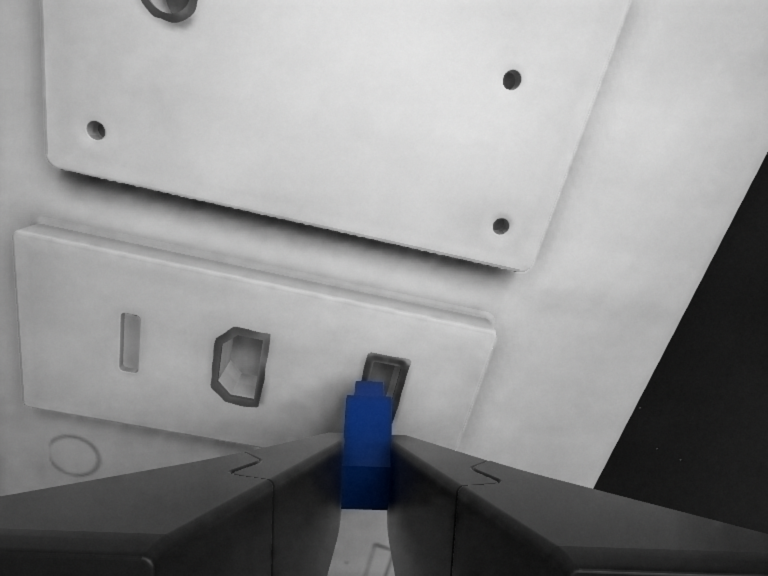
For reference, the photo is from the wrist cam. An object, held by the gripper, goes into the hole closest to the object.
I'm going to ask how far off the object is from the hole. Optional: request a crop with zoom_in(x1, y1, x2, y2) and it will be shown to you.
zoom_in(240, 350, 460, 570)
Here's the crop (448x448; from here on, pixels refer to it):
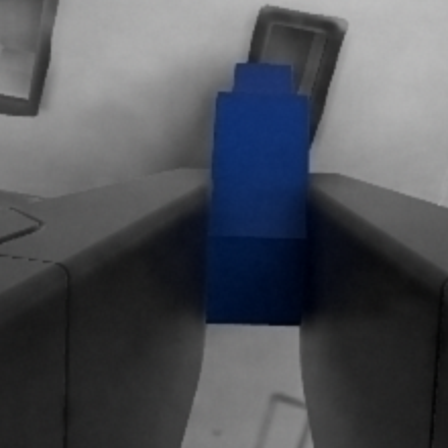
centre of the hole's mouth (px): [283, 91]
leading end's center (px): [261, 133]
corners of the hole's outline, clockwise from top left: [272, 22], [330, 34], [294, 156], [240, 146]
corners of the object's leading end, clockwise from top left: [235, 62], [293, 64], [285, 200], [230, 198]
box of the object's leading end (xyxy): [230, 62, 293, 200]
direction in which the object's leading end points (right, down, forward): [-0.01, -0.26, 0.97]
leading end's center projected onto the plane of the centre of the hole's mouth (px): [262, 92]
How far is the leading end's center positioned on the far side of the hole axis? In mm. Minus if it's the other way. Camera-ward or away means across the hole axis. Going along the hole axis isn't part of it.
0
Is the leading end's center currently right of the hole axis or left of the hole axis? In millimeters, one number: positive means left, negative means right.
3
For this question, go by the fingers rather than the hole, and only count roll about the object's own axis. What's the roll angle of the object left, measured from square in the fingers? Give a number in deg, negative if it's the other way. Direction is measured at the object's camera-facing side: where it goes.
0
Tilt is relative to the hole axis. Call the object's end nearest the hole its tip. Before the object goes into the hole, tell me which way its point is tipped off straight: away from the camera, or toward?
Away
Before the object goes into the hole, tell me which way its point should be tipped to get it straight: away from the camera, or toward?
Toward
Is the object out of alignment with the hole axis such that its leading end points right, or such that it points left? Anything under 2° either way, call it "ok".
ok
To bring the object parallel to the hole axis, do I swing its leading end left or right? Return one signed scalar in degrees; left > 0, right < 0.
0
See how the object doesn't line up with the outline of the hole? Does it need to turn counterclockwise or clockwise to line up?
clockwise
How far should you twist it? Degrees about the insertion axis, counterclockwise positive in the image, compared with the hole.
-10
